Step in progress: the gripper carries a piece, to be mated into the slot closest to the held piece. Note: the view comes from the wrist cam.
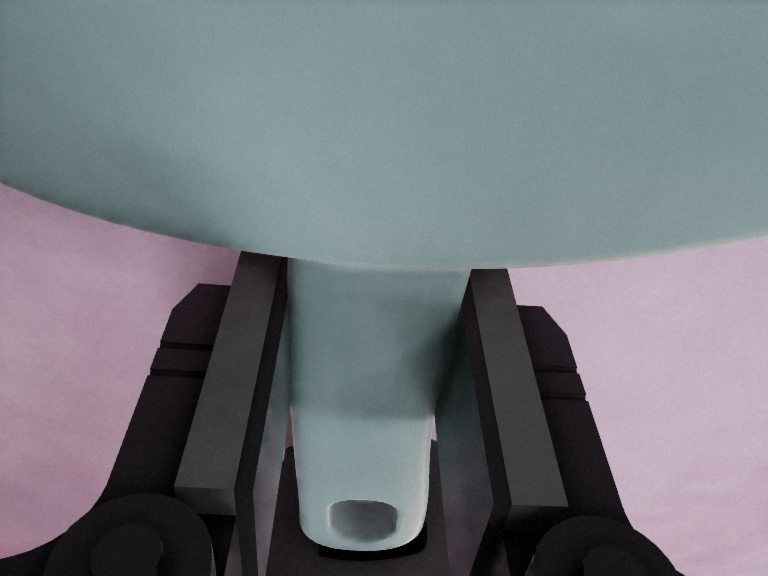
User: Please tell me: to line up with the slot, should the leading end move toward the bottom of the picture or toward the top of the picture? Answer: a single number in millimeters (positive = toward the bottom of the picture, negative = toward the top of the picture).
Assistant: -0.5
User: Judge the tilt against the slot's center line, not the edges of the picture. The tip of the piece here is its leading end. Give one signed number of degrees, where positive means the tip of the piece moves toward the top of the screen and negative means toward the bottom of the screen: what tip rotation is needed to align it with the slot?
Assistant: 12
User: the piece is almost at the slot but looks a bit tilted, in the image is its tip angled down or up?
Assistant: its tip is angled down.
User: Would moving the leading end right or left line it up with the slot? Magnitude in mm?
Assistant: 0.5 mm right
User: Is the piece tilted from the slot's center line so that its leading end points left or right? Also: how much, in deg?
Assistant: 3 degrees left
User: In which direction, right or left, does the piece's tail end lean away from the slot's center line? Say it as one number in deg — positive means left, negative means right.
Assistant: -3
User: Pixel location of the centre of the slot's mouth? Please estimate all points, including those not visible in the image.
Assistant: (367, 536)
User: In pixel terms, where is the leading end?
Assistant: (363, 532)
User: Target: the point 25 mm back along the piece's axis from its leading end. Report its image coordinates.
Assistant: (363, 471)
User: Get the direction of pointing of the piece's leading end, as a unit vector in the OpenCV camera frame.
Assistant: [-0.02, 0.67, 0.74]
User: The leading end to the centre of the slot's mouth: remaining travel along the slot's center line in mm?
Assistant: Unclear when looking along the axis: probably 3 to 19 mm. A look from the side would settle it.
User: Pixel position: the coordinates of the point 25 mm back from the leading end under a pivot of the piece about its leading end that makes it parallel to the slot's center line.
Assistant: (354, 502)
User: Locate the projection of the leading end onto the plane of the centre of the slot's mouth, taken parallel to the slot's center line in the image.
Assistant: (365, 538)
